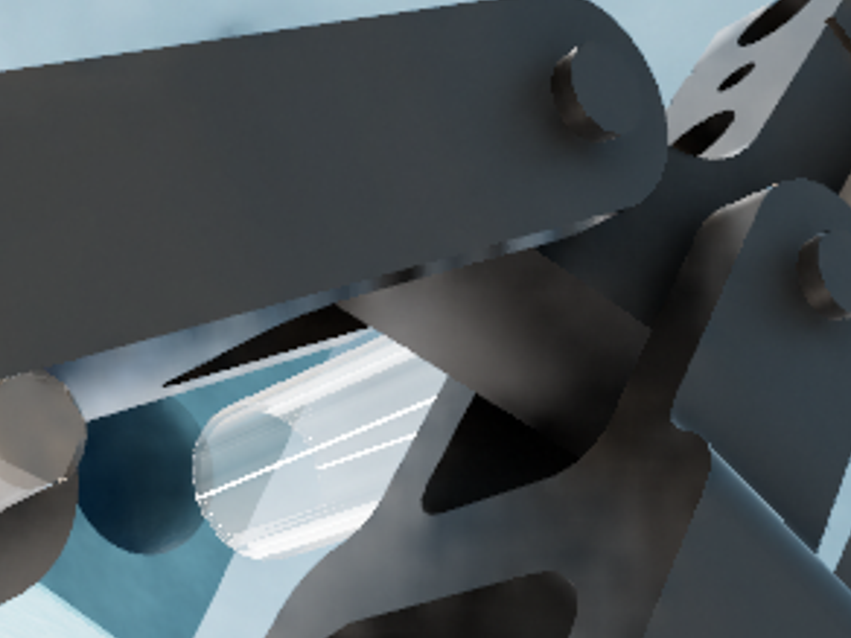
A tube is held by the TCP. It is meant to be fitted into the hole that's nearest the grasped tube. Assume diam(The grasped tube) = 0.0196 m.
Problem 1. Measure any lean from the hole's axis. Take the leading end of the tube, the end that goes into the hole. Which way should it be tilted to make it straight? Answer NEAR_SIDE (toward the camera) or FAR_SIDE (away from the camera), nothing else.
NEAR_SIDE
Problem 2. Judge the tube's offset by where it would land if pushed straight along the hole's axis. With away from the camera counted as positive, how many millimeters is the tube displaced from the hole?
14.6 mm
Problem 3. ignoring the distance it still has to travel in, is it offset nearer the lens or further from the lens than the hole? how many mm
further from the lens, 14.6 mm
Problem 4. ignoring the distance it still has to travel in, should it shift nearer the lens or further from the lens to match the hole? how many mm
nearer the lens, 14.6 mm
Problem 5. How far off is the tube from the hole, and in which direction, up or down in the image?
5.0 mm down
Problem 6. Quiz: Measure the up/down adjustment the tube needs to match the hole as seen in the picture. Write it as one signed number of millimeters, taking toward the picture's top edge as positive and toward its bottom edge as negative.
+5.0 mm
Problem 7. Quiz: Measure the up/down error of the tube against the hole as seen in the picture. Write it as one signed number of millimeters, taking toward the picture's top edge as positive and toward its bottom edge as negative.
-5.0 mm
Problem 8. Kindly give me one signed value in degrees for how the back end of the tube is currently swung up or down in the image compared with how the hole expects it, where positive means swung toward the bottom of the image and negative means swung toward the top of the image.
-4°
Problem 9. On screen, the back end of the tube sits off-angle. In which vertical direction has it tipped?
Up
